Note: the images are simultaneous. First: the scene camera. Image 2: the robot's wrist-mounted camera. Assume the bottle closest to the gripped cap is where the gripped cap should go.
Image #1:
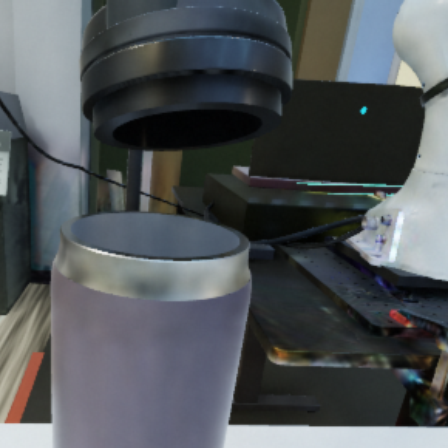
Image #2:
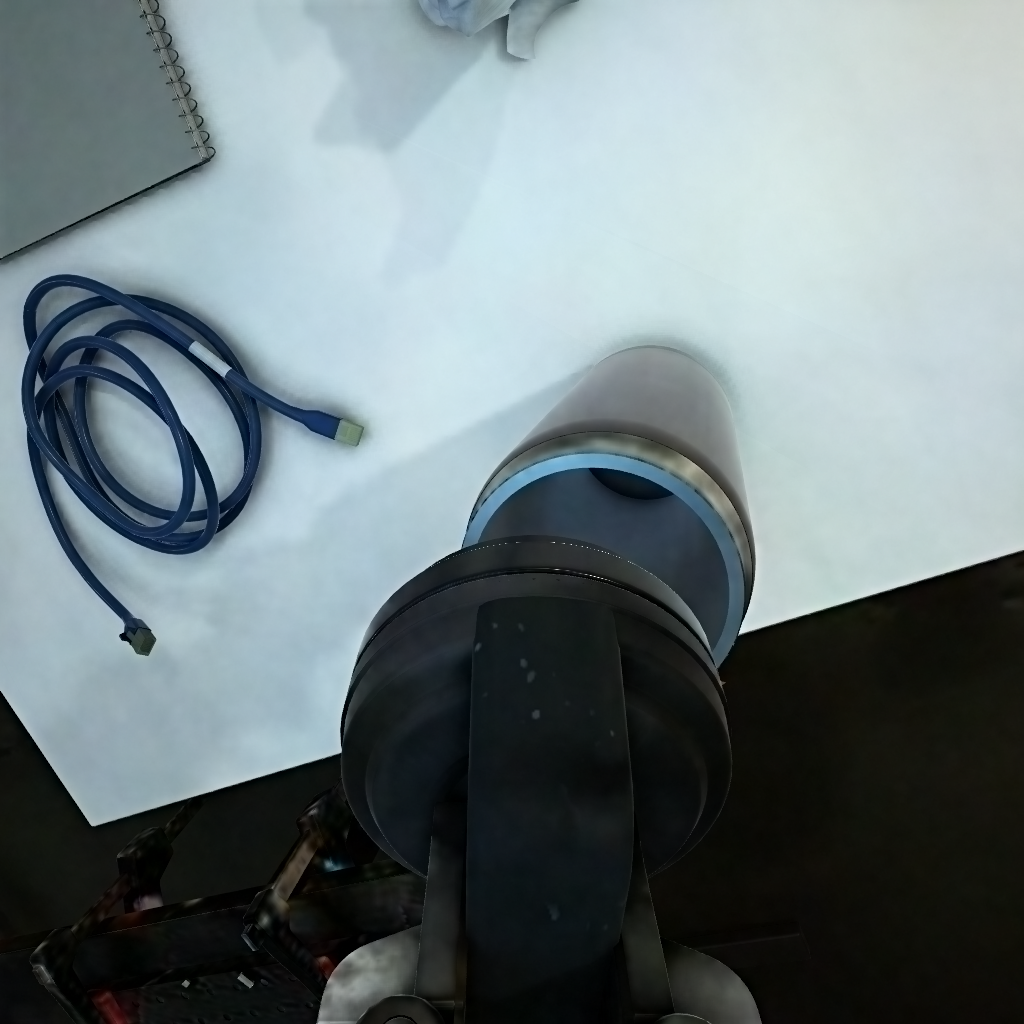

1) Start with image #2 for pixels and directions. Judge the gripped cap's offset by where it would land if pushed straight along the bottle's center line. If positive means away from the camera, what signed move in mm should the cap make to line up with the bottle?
-3 mm
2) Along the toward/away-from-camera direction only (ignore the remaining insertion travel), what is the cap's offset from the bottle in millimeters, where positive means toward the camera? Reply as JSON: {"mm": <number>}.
{"mm": -3}
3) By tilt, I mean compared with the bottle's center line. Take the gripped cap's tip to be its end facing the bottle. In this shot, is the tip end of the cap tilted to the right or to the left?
It's tilted to the left.
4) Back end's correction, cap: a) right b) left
b
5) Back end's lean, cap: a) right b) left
a
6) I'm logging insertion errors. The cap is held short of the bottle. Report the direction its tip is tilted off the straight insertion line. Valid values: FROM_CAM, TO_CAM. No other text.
TO_CAM
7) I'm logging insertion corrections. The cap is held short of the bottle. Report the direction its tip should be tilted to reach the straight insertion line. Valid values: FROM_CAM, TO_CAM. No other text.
FROM_CAM
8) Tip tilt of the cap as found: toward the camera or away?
As found, the tip is tilted 7° toward the camera.
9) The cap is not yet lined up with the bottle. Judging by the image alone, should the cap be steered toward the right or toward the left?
Toward the right
